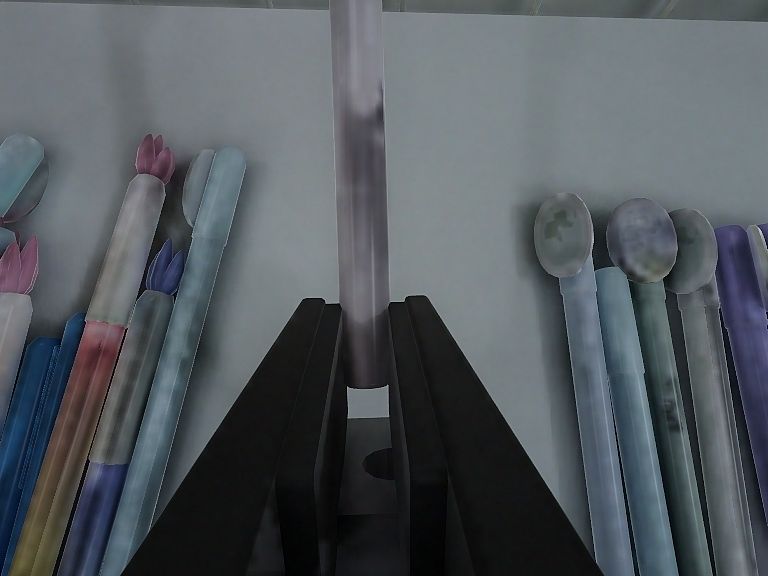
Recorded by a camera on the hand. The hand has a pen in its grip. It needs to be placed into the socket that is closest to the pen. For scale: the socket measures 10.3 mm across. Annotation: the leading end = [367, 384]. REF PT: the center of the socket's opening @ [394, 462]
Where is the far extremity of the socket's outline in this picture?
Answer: [393, 447]
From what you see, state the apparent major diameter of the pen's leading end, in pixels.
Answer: 51 px
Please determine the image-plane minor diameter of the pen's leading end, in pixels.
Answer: 10 px
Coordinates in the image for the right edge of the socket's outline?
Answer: [427, 461]
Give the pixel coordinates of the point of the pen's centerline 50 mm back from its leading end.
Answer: [358, 100]
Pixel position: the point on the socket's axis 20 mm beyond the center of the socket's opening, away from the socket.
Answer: [391, 336]
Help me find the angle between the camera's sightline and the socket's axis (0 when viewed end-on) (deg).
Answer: 63°
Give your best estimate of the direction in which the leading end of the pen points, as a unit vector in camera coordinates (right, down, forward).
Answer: [0.03, 1.00, -0.04]
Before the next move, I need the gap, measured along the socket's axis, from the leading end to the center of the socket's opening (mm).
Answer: 10.3 mm
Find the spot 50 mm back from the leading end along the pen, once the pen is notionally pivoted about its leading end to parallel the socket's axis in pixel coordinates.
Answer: [359, 86]
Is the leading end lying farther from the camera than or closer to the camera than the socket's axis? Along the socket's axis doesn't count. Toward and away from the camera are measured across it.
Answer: Farther
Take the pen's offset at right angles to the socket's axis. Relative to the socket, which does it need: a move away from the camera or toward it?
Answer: toward
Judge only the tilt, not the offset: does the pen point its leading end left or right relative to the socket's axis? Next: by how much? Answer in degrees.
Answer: 0°
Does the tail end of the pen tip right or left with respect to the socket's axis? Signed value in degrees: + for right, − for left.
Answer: 0
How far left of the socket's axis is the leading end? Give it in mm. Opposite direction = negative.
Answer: +4.1
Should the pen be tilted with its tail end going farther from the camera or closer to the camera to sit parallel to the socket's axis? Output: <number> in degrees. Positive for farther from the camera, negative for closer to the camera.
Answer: -6
